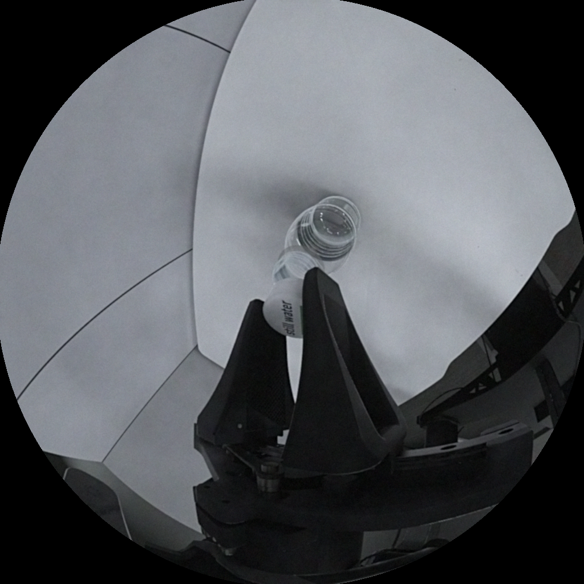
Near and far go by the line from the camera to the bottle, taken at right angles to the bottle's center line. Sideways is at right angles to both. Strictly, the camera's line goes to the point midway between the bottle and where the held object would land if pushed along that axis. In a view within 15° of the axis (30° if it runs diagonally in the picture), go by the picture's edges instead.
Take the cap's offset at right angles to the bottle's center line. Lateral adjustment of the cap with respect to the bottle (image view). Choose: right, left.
Left
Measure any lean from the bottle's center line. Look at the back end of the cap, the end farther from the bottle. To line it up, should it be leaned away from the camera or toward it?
Toward it
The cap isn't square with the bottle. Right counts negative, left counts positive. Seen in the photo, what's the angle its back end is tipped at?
-7°
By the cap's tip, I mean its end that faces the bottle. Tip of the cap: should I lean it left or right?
Right.
